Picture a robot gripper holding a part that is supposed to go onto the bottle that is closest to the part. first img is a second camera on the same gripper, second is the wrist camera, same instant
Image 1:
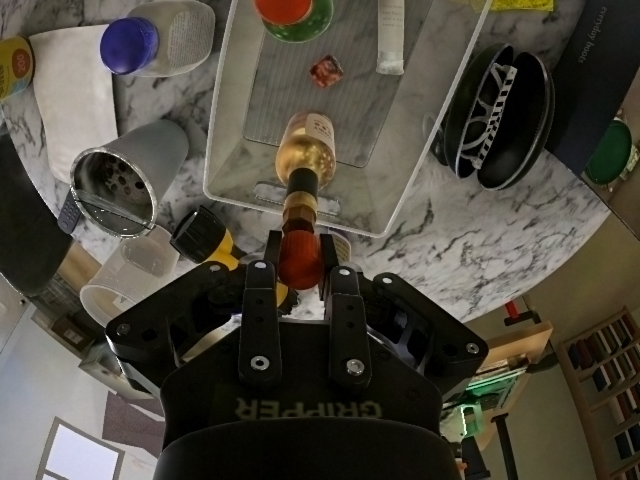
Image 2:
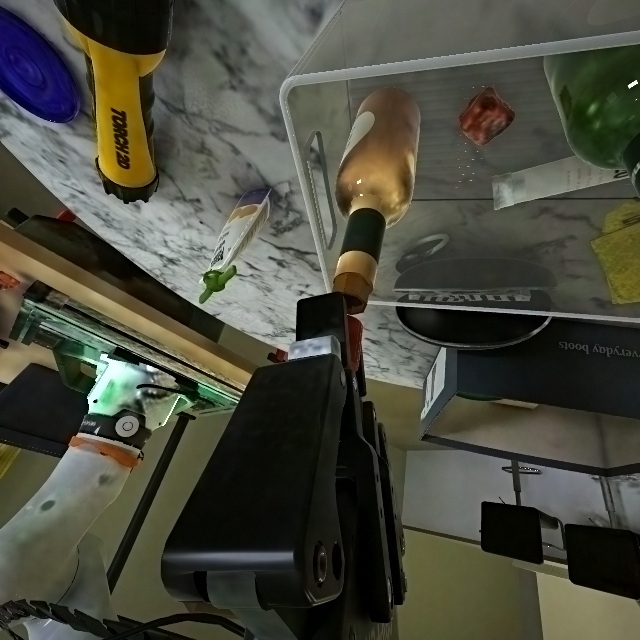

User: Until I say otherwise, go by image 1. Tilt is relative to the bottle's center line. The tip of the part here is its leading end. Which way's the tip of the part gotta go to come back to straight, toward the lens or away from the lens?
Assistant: Toward
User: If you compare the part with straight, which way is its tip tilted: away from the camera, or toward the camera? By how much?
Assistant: Away from the camera, 8 degrees
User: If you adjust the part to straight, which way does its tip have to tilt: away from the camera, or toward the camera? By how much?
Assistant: Toward the camera, 8 degrees
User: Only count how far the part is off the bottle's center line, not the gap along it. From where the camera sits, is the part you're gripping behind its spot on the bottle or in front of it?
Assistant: Behind
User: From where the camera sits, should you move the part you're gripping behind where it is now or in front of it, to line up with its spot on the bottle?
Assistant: In front
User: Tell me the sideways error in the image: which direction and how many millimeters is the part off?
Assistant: Right, 2 mm
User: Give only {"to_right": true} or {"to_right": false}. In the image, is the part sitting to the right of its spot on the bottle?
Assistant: {"to_right": true}
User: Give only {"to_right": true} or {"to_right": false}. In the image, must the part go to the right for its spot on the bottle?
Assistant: {"to_right": false}
